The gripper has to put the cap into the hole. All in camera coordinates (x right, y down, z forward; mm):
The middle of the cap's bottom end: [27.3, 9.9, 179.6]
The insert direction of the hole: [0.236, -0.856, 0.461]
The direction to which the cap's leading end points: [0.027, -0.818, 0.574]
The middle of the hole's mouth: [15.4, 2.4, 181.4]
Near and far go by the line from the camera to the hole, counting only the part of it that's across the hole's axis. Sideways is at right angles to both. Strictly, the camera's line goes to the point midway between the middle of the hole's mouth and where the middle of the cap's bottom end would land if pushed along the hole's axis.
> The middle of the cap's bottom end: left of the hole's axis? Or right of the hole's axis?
right
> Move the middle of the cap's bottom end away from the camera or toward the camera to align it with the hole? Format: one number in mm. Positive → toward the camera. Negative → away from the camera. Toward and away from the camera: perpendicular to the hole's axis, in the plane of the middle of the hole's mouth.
+2
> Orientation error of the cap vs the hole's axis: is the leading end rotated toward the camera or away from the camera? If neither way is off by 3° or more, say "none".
away
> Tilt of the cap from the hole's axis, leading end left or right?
left
